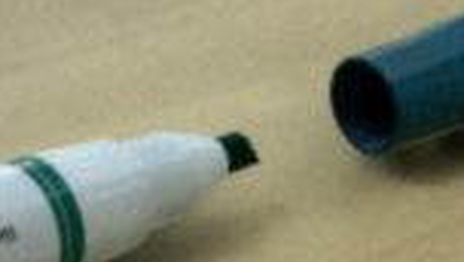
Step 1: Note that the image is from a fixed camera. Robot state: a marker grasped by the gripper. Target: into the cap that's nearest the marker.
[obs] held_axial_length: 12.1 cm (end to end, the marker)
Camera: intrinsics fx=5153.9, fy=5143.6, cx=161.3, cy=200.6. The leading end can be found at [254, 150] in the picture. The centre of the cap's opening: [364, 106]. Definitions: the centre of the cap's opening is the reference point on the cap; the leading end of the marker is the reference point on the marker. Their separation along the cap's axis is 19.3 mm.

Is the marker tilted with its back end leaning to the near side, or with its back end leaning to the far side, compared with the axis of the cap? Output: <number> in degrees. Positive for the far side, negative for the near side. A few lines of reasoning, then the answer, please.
If it were straight, the marker would be seen about 53° from end-on
It's seen about 52° from end-on
Its back end leans 53 - 52 = 1° to the near side, so its leading end points to the far side
=> -1
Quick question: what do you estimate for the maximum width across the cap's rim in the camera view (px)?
93 px
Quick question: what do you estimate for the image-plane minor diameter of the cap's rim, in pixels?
58 px
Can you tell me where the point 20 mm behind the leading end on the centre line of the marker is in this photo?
[144, 190]
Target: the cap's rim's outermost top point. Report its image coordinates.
[348, 62]
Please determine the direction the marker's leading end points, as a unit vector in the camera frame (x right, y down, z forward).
[0.76, -0.27, 0.60]
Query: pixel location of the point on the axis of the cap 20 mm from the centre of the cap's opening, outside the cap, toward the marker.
[256, 144]
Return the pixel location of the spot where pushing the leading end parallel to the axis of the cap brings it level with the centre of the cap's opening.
[358, 113]
